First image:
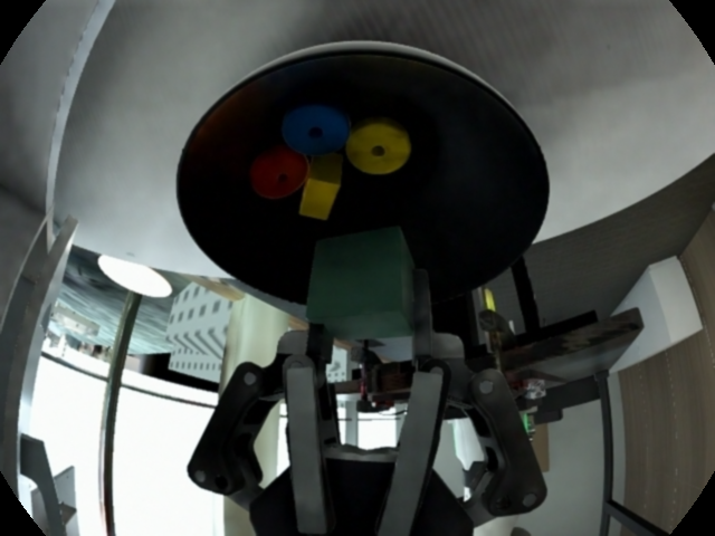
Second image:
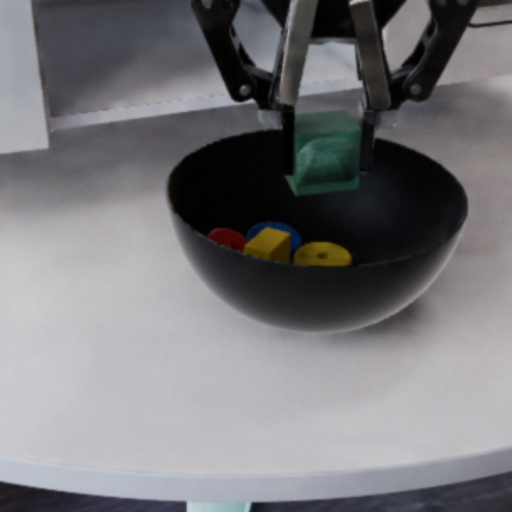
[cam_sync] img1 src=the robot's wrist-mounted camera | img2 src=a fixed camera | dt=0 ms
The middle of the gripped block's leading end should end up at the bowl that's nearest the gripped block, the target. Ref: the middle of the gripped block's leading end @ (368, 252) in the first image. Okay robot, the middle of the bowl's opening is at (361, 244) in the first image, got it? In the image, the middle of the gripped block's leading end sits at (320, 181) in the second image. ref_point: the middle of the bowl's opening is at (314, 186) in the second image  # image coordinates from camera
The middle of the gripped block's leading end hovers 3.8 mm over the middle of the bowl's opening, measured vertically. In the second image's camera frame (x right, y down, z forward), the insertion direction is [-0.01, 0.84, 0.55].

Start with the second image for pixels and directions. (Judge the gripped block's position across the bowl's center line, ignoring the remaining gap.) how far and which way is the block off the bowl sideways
3 mm right
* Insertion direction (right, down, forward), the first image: [0.02, -0.87, 0.50]

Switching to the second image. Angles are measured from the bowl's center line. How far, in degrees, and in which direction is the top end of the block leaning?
2° to the left

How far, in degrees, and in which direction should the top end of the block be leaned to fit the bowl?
2° to the right
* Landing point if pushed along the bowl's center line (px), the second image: (319, 187)
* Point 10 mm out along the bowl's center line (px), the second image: (315, 170)
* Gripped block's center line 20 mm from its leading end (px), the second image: (321, 148)

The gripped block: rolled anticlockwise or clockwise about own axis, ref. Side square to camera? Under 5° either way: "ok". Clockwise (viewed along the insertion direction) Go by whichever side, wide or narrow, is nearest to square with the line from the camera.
Anticlockwise

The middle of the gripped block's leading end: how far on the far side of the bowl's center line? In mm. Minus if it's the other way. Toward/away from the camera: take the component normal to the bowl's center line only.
-1
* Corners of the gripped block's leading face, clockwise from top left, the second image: (282, 172), (343, 166), (359, 190), (295, 196)
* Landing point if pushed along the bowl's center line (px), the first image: (368, 245)
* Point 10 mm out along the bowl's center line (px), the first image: (361, 263)

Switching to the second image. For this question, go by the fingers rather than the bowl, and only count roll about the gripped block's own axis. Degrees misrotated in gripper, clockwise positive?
-14°

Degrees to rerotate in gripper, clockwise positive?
+14°
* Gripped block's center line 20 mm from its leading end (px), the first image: (366, 292)
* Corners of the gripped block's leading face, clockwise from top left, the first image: (315, 239), (399, 224), (414, 263), (343, 273)
